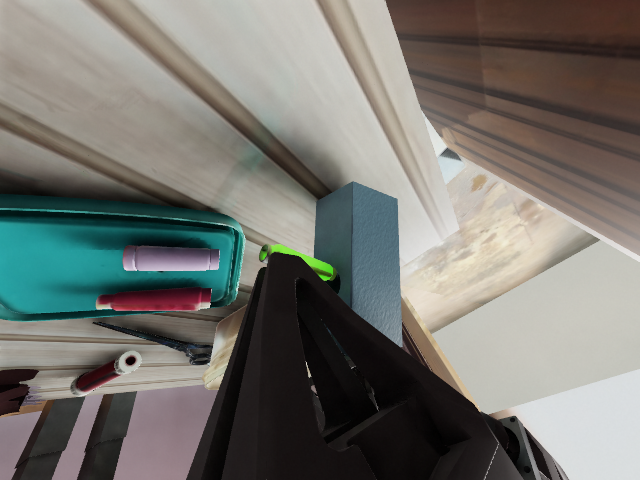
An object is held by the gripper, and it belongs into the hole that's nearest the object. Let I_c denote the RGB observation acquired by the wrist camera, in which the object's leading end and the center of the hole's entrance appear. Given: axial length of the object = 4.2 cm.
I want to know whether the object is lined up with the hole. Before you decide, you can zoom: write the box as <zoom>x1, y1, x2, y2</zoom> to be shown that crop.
<zoom>280, 220, 380, 320</zoom>
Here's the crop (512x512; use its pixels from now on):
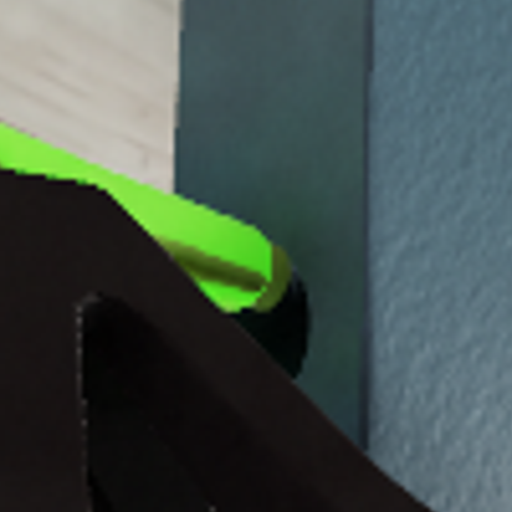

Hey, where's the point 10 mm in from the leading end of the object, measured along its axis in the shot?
[199, 255]

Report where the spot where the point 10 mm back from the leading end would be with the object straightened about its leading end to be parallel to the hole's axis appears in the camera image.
[189, 272]

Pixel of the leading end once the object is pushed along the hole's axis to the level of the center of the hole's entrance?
[273, 278]

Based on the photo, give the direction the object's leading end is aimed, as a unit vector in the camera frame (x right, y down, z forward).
[0.73, 0.33, 0.60]

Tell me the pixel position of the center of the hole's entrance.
[267, 323]

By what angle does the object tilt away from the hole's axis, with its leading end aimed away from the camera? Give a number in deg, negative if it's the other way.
8.4

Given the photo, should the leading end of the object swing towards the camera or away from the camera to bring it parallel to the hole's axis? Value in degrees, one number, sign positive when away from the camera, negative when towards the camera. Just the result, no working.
-8.4

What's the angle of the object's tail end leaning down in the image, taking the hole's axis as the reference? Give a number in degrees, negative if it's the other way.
-9.9

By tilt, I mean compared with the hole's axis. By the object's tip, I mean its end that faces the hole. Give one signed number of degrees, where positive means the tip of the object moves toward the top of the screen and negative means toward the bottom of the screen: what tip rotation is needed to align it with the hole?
9.9

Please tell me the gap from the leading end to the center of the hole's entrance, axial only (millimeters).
0.9 mm

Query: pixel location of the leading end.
[267, 277]

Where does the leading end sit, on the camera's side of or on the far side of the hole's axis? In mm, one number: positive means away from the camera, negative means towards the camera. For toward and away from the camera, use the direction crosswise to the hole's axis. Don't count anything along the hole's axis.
-0.9

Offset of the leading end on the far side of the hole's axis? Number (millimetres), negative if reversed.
-0.9
